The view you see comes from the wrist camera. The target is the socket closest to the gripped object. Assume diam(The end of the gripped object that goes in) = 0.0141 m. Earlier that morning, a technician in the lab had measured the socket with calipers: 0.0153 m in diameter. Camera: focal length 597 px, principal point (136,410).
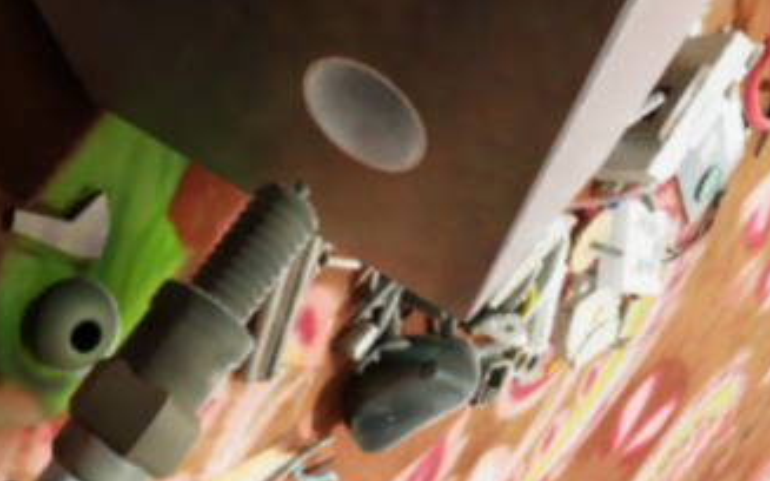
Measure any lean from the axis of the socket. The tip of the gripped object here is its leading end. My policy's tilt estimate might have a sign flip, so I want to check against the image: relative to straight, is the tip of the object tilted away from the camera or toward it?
The tip is tilted away from the camera.
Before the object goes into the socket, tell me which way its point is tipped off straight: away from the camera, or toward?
Away
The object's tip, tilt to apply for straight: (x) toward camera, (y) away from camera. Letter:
x
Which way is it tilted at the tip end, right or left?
left
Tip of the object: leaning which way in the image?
Left
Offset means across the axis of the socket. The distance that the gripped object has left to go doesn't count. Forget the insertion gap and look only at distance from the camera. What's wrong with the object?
Too far from the camera.
